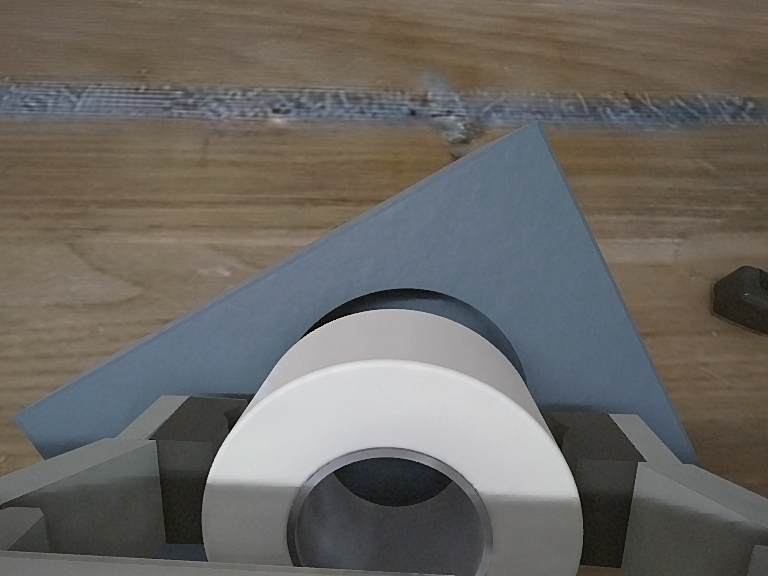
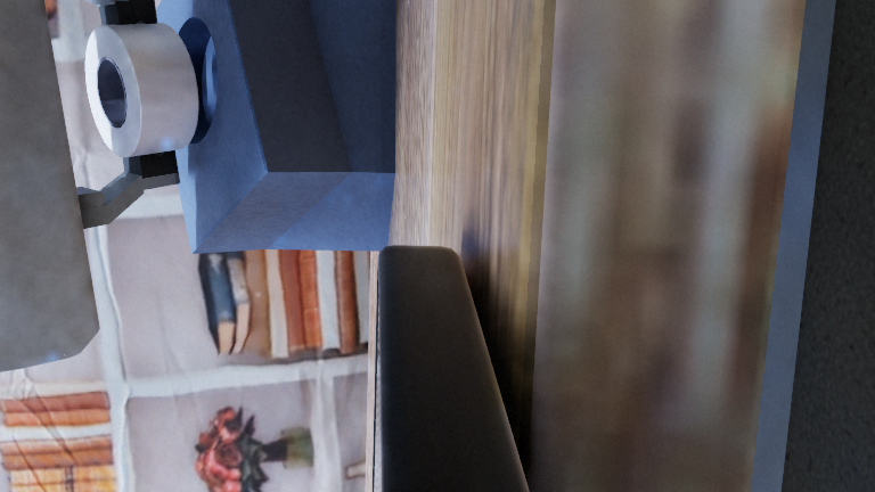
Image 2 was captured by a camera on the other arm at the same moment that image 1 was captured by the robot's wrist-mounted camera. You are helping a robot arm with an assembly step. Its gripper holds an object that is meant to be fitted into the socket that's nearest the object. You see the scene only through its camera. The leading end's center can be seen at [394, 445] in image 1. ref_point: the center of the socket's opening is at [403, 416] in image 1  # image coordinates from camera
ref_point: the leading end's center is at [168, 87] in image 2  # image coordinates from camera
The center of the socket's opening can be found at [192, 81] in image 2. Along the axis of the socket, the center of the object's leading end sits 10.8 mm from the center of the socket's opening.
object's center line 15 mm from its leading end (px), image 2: [134, 90]
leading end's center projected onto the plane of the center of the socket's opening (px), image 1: [388, 421]

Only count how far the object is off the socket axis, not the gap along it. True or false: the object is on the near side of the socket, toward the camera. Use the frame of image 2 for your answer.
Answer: True
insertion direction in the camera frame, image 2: [0.79, -0.06, 0.61]
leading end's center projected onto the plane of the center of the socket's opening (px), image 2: [193, 88]
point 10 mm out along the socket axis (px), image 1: [410, 437]
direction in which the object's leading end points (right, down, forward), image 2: [0.73, -0.21, 0.65]

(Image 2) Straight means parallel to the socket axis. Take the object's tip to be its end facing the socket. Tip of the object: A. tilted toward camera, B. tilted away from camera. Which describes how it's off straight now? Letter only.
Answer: B

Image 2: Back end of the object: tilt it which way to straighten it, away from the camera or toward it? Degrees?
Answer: Away from the camera, 6°

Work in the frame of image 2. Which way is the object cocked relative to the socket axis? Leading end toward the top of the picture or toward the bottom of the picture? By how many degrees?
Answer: 8 degrees up

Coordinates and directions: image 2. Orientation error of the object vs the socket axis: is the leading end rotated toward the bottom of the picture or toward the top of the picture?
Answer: up

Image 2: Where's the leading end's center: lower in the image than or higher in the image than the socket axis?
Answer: lower

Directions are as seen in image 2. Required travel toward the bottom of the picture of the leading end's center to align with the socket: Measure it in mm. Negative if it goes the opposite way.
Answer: -3.2
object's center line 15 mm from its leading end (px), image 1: [391, 496]

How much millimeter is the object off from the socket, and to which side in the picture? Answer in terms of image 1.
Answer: 3.4 mm to the left

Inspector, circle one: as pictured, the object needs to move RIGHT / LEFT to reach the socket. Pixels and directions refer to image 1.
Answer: Right
